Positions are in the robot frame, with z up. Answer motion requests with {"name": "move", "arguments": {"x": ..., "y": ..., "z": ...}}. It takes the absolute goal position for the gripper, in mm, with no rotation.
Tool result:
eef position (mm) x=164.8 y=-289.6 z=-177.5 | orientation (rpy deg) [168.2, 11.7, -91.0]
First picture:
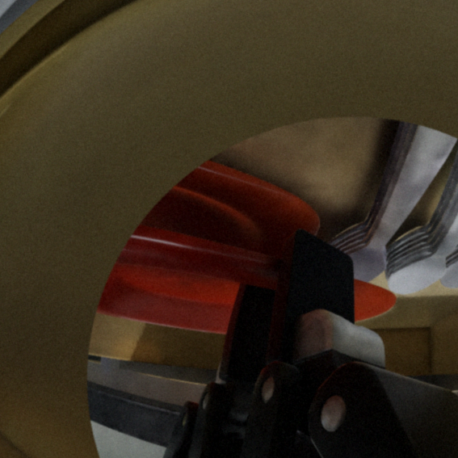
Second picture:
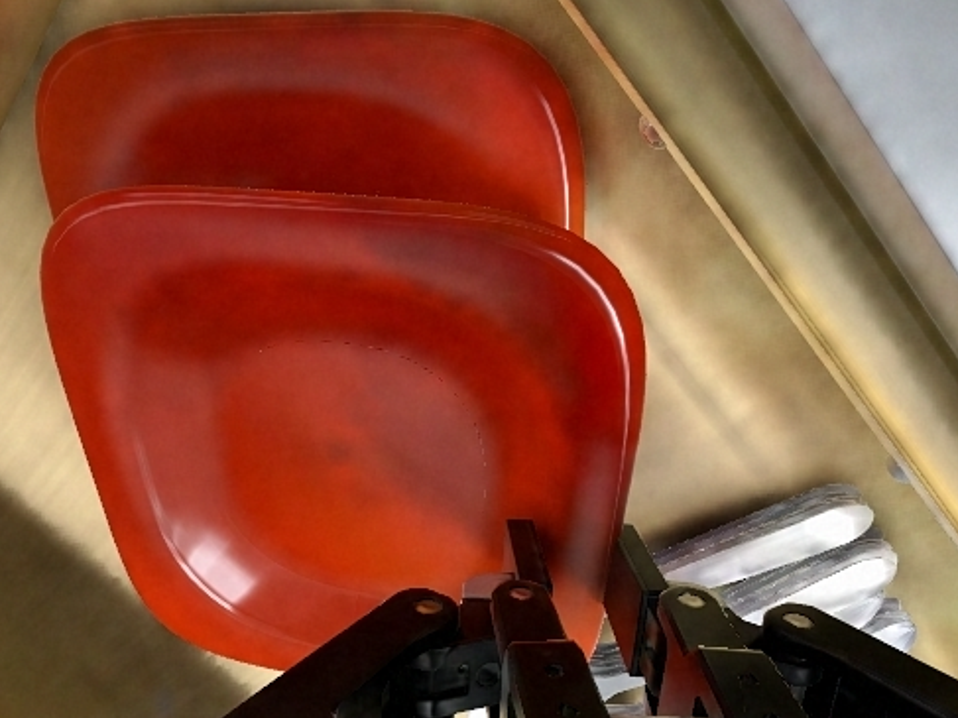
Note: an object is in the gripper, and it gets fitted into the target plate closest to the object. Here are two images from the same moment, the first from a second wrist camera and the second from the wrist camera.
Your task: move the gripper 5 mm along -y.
{"name": "move", "arguments": {"x": 164.8, "y": -294.6, "z": -177.5}}
